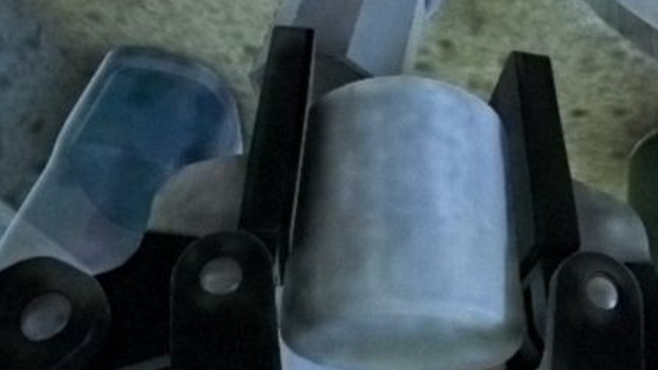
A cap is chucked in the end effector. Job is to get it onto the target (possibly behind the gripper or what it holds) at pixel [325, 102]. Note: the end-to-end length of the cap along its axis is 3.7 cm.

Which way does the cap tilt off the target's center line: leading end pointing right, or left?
left

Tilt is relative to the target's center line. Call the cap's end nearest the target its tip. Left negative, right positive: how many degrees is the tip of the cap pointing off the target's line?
-9°

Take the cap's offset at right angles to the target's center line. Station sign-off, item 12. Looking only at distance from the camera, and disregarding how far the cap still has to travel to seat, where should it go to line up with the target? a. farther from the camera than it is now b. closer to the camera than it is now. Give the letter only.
a

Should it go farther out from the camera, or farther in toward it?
Farther out from the camera, 8.5 mm.
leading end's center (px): (404, 132)
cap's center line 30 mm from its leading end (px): (399, 304)
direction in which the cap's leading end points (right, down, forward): [0.00, -0.79, 0.61]
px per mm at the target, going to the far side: 3.0
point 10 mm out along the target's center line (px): (311, 146)
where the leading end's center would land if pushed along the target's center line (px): (411, 98)
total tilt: 9°
